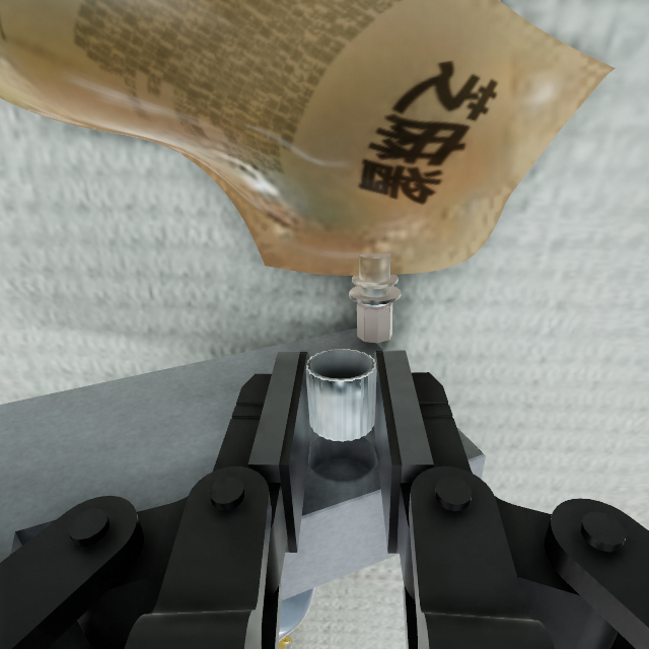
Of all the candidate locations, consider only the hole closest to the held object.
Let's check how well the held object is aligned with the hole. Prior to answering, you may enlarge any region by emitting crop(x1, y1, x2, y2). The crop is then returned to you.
crop(230, 310, 450, 530)
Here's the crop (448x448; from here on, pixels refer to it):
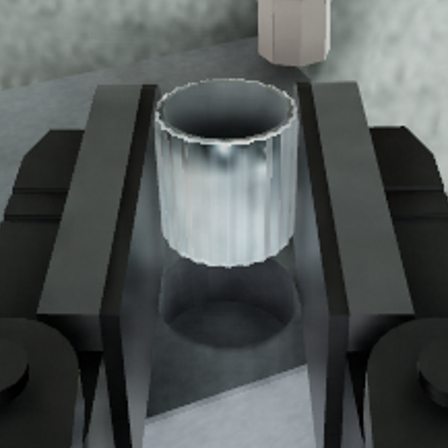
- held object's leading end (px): (228, 230)
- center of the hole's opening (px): (226, 294)
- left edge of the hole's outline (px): (156, 293)
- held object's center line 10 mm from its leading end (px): (226, 154)
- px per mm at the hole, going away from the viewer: 6.1
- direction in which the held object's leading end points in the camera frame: [0.03, 0.92, 0.39]
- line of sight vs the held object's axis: 55°

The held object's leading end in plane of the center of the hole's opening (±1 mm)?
no
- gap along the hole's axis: 10 mm
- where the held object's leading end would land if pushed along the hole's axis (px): (227, 293)
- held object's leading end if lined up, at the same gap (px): (226, 231)

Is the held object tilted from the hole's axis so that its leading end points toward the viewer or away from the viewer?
toward

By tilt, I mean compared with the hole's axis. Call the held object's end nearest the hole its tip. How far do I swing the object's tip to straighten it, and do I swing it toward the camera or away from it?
6°, away from the camera
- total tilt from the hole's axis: 6°
